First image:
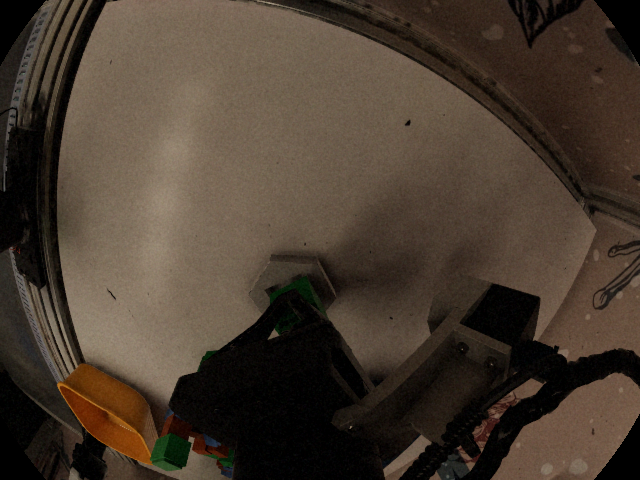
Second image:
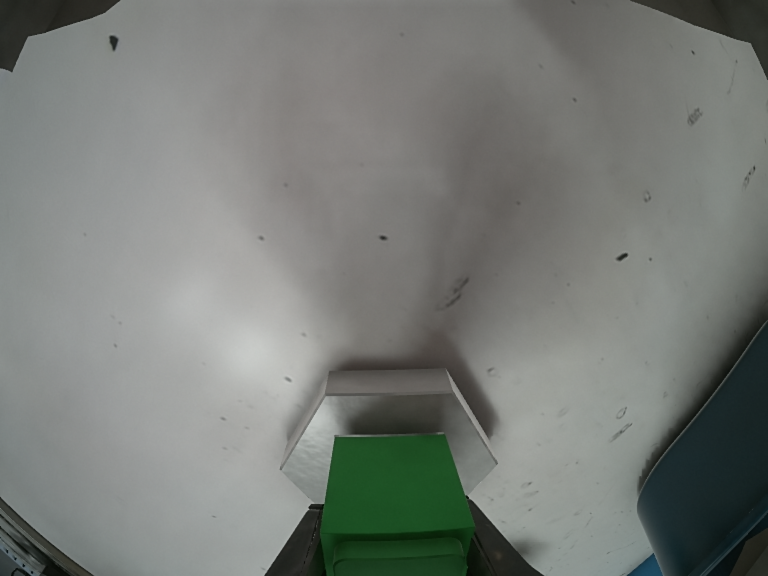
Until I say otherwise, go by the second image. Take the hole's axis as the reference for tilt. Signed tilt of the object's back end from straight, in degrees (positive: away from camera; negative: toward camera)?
-7°
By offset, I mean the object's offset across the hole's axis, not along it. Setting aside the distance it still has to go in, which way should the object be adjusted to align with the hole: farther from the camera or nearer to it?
Farther
